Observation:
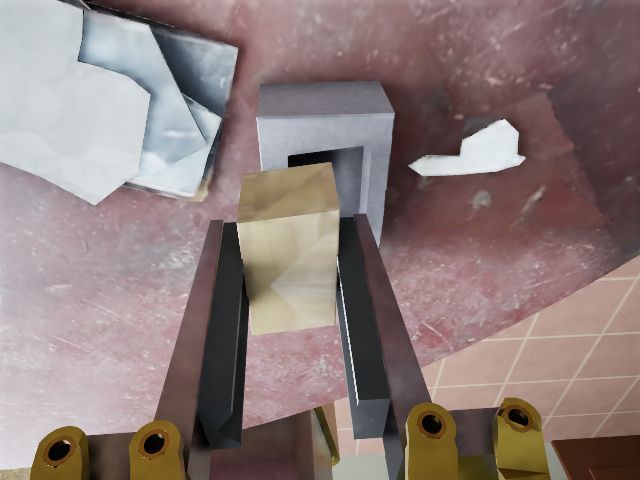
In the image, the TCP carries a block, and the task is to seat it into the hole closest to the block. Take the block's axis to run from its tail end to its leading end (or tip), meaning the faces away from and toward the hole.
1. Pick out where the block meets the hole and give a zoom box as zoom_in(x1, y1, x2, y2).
zoom_in(100, 70, 410, 380)
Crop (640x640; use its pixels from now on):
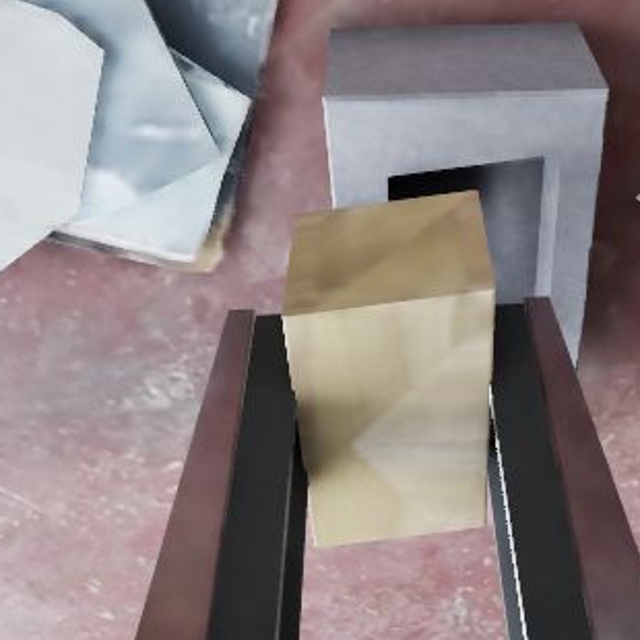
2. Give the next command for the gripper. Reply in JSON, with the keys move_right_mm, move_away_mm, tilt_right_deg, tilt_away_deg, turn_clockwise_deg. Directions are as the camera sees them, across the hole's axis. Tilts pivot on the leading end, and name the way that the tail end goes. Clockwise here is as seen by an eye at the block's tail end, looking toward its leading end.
{"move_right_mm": 15.6, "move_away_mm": 3.6, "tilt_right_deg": 0, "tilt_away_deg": 0, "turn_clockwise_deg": 0}
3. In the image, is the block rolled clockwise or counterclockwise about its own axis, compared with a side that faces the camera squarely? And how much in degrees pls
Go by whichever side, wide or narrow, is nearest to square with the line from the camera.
1° counterclockwise
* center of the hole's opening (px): [471, 283]
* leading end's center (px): [392, 324]
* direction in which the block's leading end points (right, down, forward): [-0.07, -0.63, 0.78]
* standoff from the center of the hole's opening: 16 mm
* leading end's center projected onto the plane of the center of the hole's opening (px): [390, 274]
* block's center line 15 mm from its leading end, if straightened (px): [393, 378]
